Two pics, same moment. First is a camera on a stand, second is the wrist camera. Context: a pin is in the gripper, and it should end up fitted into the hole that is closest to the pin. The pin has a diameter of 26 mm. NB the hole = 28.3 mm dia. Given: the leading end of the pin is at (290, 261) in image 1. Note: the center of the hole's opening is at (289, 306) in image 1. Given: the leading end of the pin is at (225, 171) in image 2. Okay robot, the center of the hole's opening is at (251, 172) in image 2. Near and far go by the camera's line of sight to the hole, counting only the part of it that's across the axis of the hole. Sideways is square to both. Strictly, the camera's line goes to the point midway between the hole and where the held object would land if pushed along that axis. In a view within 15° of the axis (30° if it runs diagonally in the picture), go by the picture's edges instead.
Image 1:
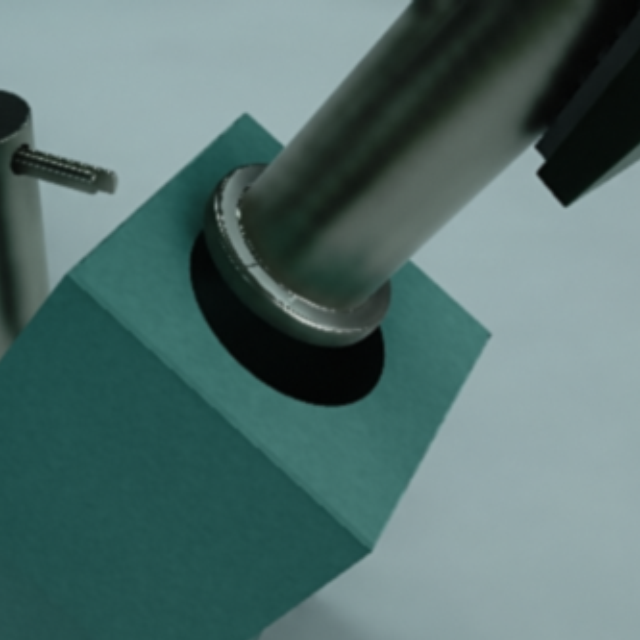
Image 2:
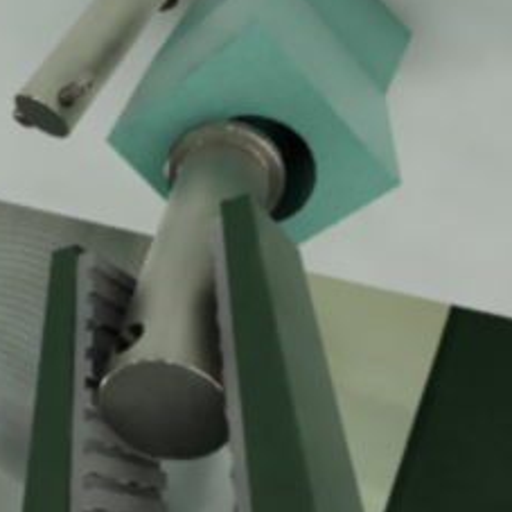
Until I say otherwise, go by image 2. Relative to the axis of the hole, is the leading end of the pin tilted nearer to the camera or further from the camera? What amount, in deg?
0.5 deg further
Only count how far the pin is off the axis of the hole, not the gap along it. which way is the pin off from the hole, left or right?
left
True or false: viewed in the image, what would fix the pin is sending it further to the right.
True
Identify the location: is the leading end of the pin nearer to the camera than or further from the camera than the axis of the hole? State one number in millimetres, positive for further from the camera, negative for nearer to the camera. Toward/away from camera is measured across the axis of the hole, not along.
-0.1
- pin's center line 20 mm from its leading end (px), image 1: (392, 155)
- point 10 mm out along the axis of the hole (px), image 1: (338, 257)
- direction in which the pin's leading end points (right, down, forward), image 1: [-0.48, 0.55, 0.68]
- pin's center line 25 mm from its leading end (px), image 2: (208, 238)
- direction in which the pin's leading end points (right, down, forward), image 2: [0.17, -0.45, 0.87]
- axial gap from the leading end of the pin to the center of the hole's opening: 1.9 mm
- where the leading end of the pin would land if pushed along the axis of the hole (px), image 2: (226, 167)
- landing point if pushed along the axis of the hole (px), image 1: (282, 270)
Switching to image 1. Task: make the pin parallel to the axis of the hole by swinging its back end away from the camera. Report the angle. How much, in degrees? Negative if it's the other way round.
-0.6
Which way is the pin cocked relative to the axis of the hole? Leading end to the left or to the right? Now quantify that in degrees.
0.2 deg left
